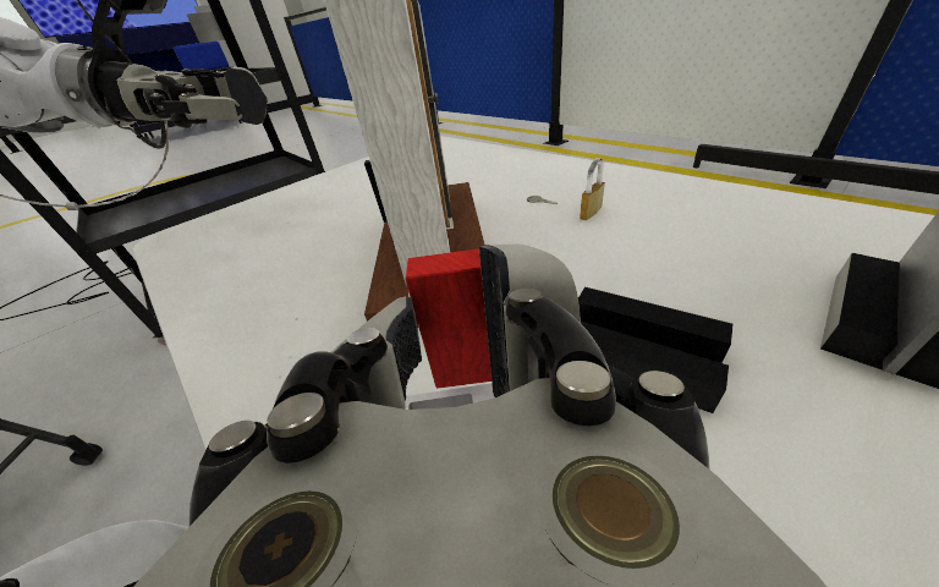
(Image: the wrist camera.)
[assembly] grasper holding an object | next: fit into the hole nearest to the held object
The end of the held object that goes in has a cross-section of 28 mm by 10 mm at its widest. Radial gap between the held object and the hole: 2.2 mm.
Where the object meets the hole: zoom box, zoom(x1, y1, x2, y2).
zoom(340, 200, 630, 490)
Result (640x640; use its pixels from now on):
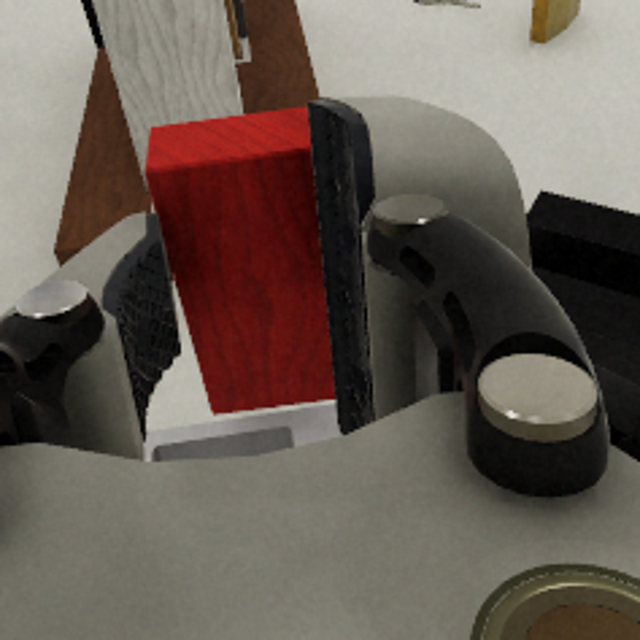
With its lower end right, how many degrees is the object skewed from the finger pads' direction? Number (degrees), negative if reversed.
+1
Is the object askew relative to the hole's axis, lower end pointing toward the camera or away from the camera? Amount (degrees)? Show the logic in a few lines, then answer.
If it were straight, the object would be seen about 38° from end-on
It's seen about 39° from end-on
Its top leans 39 - 38 = 1° away from the camera, so its lower end points toward the camera
Answer: 1 degree toward
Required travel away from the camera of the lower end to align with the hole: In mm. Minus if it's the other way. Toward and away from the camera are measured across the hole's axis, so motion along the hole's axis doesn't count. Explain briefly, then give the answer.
Lower end at (275, 399), hole at (222, 463)
Gap along the axis ≈ 12.5 mm
Pushed straight in, it lands at (282, 433)
Its miss has a component of 12.1 px away from the camera
Scale that way ≈ 3.77 px/mm
Offset = 12.1 / 3.77 = 3.2 mm
Answer: -3.2
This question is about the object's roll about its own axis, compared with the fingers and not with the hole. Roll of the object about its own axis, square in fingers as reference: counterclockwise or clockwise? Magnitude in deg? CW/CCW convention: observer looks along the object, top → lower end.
1 degree clockwise
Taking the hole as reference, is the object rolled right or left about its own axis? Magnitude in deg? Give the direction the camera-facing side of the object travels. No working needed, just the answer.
1 degree left
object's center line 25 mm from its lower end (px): (261, 319)
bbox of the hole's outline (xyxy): [149, 425, 297, 503]
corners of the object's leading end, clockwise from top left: (212, 398), (337, 382), (340, 401), (212, 418)
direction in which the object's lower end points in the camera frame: [0.11, 0.80, 0.60]
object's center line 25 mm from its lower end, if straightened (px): (259, 321)
